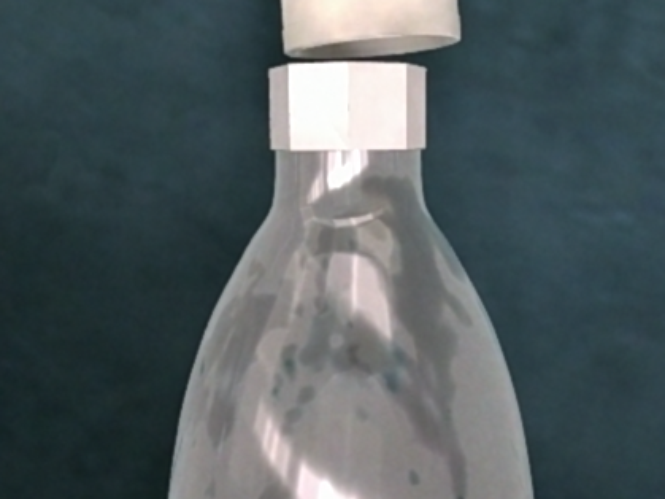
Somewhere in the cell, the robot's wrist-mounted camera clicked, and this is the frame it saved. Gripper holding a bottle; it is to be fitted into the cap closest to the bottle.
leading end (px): (347, 67)
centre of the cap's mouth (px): (372, 47)
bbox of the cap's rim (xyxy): [296, 36, 449, 57]
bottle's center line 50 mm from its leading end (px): (349, 352)
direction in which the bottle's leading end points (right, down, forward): [-0.01, -0.99, -0.14]
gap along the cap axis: 4.2 mm
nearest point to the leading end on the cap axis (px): (374, 70)
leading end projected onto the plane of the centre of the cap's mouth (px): (345, 43)

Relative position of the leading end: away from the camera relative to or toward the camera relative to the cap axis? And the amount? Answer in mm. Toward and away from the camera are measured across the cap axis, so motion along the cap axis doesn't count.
Unclear from this view: somewhere between 16.0 mm toward and 4.0 mm toward. I'd look again from closer, or from another side.

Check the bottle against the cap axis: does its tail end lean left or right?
left

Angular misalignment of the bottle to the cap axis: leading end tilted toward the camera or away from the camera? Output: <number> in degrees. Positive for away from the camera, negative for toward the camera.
-1
